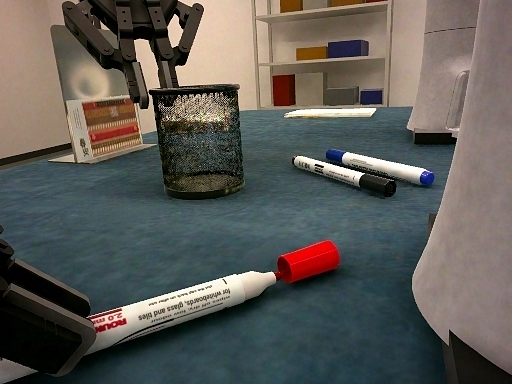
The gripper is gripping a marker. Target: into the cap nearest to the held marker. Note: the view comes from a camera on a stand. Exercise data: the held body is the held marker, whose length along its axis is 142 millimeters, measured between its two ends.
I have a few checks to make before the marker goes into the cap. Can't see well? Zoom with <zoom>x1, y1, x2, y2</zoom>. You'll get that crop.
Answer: <zoom>210, 240, 310, 340</zoom>
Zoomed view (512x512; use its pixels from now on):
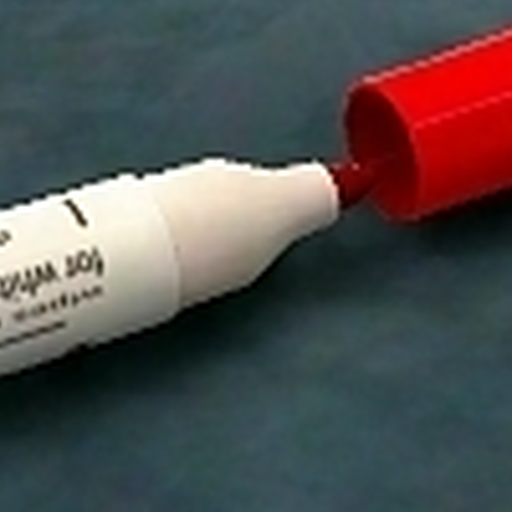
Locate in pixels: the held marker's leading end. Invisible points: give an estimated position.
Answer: (372, 177)
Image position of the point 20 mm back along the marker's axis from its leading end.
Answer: (202, 230)
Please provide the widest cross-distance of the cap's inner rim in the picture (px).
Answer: 130 px
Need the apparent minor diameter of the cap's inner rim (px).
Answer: 59 px
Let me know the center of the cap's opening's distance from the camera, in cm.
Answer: 21.1 cm
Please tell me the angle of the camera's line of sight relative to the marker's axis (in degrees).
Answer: 62.6 degrees
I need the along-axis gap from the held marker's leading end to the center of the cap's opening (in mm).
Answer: 2.3 mm
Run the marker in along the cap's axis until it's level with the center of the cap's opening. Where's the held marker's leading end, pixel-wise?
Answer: (390, 171)
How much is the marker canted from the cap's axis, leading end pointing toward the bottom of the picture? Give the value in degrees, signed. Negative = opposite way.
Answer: 1.4
